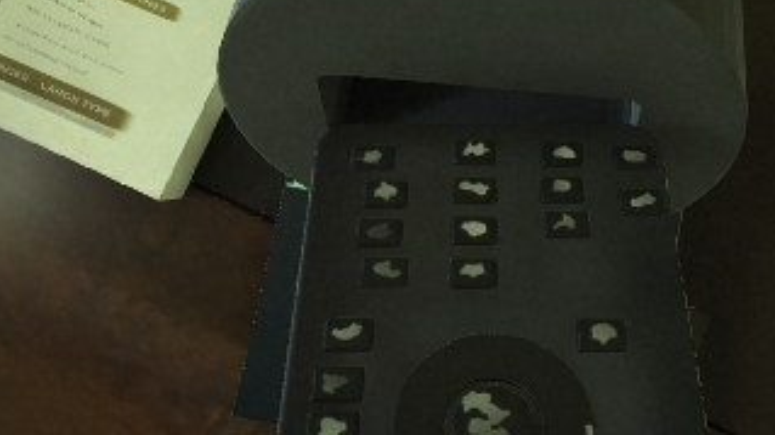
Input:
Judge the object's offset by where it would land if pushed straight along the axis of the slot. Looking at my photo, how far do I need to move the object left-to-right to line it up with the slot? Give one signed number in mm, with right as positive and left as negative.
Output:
-3 mm
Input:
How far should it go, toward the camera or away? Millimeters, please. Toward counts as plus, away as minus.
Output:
-5 mm
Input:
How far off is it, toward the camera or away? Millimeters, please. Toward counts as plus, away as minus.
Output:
+5 mm
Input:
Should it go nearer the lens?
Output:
No
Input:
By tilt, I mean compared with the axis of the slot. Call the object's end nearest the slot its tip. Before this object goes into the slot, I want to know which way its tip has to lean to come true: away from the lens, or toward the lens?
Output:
Toward the lens
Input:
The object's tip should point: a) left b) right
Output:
b
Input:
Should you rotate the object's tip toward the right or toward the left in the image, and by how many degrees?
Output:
Toward the right, 6°
